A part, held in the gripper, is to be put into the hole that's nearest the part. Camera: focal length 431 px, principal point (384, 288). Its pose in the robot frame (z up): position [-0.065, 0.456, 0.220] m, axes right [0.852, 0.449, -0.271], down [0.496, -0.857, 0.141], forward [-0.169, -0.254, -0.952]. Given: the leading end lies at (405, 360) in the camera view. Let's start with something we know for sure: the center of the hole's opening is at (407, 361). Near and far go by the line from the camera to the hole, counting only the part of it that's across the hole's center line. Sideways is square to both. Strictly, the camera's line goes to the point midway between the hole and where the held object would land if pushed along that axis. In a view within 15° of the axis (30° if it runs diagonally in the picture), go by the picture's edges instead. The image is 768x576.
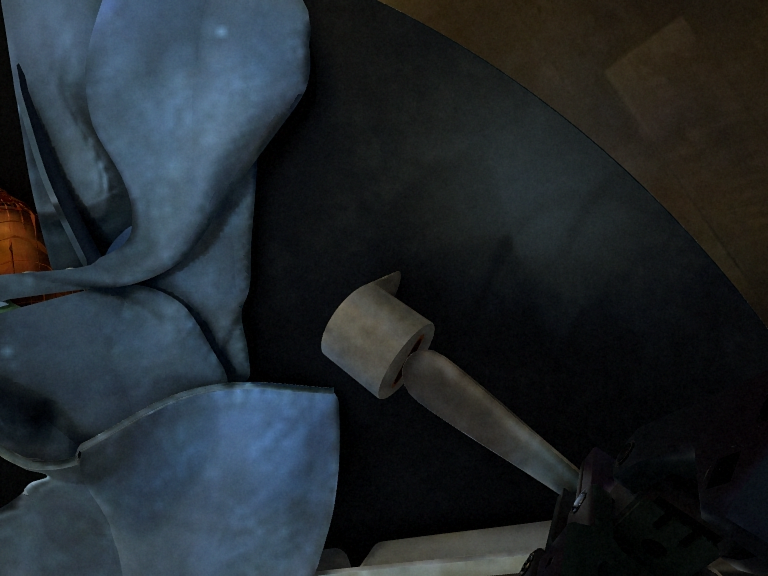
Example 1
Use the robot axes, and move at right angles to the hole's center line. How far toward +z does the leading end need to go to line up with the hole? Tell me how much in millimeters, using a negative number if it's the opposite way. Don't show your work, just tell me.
-5
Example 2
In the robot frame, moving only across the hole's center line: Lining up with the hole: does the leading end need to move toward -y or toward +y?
-y
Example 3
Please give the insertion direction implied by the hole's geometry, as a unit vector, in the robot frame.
[-0.97, 0.00, -0.24]
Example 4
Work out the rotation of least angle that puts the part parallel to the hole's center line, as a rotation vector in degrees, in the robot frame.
[0, 1, 0]
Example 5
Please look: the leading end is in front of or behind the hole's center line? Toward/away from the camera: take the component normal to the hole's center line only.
in front
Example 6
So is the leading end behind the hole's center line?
no
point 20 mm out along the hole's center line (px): (448, 391)
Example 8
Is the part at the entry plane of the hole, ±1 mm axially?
yes
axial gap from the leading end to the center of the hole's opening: 1 mm
